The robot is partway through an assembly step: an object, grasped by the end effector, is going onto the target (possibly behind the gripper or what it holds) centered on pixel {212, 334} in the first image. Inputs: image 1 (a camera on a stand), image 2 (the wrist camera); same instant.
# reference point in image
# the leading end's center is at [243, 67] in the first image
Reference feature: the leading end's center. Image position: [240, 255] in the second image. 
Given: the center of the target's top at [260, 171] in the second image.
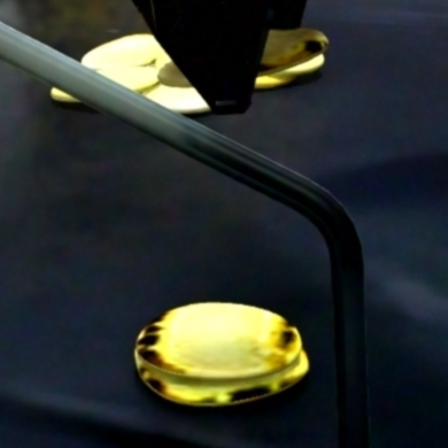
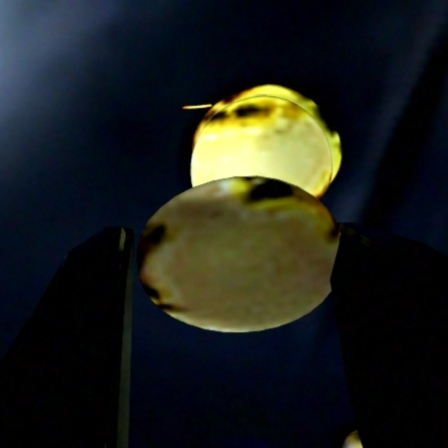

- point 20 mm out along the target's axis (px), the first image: [211, 239]
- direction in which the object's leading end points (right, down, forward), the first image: [0.22, 0.91, 0.34]
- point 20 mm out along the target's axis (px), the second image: [264, 204]
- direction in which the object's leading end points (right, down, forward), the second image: [0.09, -0.65, 0.75]
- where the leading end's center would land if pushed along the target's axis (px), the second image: [236, 151]
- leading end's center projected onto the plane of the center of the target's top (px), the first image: [244, 324]

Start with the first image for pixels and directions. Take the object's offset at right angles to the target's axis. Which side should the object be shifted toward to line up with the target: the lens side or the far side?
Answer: the lens side

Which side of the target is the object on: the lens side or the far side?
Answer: the far side

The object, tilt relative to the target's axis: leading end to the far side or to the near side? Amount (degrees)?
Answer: near side, 3.3°

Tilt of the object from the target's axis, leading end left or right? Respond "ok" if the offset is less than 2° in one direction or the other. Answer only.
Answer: right

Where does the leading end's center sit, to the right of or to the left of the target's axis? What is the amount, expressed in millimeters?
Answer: right, 6.4 mm
